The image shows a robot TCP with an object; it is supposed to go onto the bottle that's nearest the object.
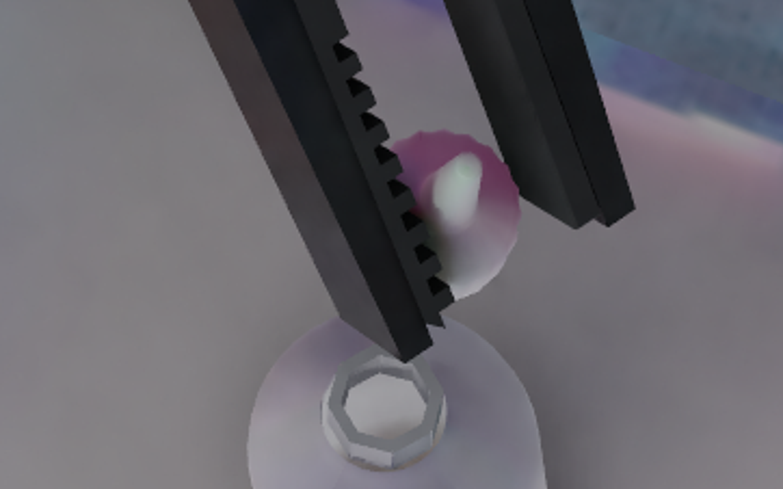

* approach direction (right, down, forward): [-0.02, 0.32, 0.95]
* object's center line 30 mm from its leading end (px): (467, 173)
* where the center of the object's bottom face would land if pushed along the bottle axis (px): (425, 333)
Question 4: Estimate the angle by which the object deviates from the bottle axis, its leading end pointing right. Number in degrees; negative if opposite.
-5
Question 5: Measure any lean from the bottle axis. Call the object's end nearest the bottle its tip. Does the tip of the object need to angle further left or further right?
Further right
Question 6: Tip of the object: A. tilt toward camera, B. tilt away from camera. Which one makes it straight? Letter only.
A
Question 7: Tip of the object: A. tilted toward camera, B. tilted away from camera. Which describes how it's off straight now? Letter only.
B
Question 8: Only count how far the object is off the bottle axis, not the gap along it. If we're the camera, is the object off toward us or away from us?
away from us
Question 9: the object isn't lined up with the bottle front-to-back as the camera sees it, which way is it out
back, away from the camera
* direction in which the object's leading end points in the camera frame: [-0.10, 0.13, 0.99]
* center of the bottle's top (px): (385, 397)
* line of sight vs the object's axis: 11°
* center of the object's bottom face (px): (433, 223)
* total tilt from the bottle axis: 12°
